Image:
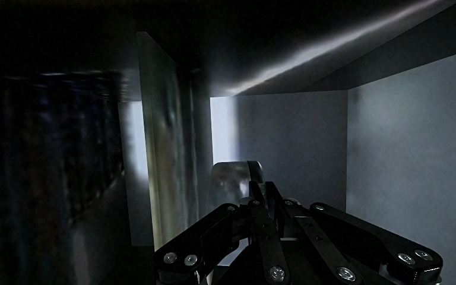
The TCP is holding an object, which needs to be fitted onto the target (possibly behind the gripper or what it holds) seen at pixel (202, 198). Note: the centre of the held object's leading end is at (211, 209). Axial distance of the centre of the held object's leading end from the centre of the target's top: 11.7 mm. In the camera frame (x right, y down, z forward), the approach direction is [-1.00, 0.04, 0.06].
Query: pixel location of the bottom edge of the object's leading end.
(209, 257)
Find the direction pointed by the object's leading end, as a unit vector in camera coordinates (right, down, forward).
[-1.00, -0.01, -0.02]
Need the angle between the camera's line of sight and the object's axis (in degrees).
86
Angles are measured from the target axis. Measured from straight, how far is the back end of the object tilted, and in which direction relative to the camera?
5°, away from the camera
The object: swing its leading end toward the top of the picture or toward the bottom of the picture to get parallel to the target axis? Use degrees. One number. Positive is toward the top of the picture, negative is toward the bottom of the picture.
-1
